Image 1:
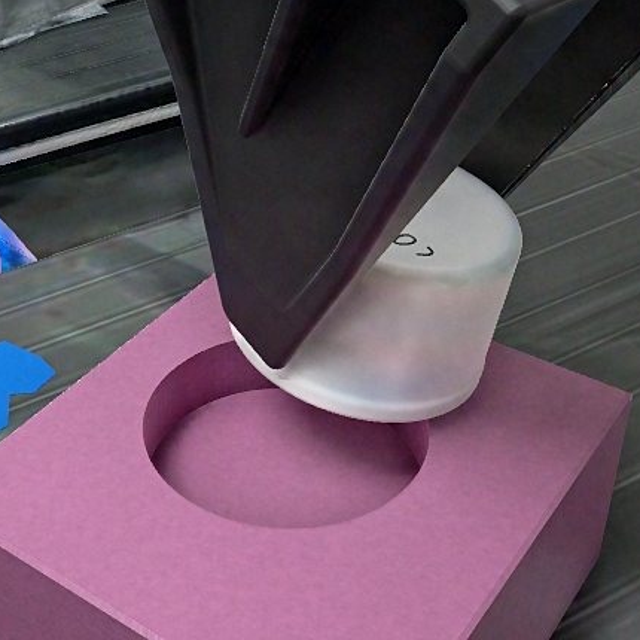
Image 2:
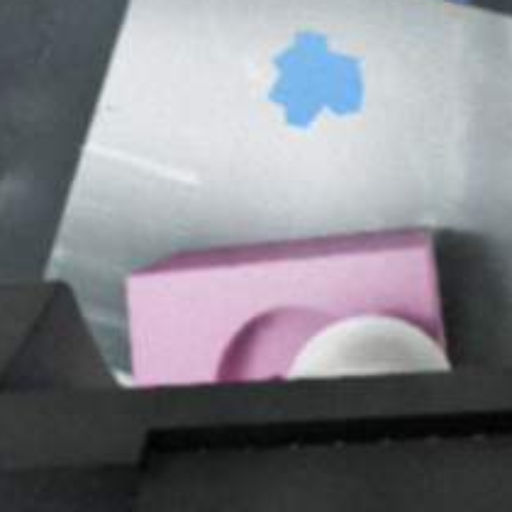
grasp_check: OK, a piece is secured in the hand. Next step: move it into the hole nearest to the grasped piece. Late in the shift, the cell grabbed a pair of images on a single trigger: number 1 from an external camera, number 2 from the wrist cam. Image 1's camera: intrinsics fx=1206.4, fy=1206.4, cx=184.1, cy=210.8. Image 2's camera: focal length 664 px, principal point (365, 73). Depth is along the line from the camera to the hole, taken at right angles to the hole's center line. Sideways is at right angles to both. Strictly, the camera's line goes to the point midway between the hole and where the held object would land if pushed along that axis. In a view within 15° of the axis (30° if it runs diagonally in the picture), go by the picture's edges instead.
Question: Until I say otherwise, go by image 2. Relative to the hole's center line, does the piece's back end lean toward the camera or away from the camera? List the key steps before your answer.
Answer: Leading end at (370, 397)
10 mm back along its center line: (372, 421)
If it were straight, that would be at (366, 415)
The difference has a component of 3.9 px away from the camera
At about 4.54 px/mm, that's 3.9 / 4.54 = 0.9 mm
Its back end leans asin(0.9 / 10) = 5° that way, so its leading end points toward the camera
Answer: Away

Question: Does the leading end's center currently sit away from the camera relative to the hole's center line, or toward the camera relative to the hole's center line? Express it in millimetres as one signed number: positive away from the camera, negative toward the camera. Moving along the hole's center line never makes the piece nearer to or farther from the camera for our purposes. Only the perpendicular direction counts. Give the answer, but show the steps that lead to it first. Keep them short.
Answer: Image 2: leading end at (370, 397), hole at (297, 393)
Image 1: leading end at (354, 335), hole at (284, 422)
Let g be the gap along the axis, d the offset away from image 2's camera, and s the offset to the right in image 2
s ≈ 16.8 mm
In image 2 it looks -7.6 mm out along the axis: 0.4 g + 0.91 d - 0.1 s = -7.6
In image 1 it looks 13.8 mm out along the axis: 0.75 g - 0.59 d + 0.31 s = 13.8
Solving: g = 4.7 mm, d = -8.6 mm
Answer: -8.6

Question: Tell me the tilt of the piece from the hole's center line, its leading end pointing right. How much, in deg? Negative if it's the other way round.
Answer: -10

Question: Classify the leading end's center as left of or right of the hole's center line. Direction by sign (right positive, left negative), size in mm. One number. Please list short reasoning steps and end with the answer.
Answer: Leading end at (370, 397), hole at (297, 393)
Gap along the axis ≈ 4.8 mm
Pushed straight in, it lands at (372, 389)
Its miss has a component of 68.5 px right
Scale that way ≈ 4.09 px/mm
Offset = 68.5 / 4.09 = 16.7 mm
Answer: 16.7
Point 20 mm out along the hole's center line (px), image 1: (286, 315)
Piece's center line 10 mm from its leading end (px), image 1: (369, 284)
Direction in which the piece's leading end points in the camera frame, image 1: [-0.17, 0.83, 0.53]
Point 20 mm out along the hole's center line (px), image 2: (278, 429)
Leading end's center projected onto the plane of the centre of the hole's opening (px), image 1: (352, 359)
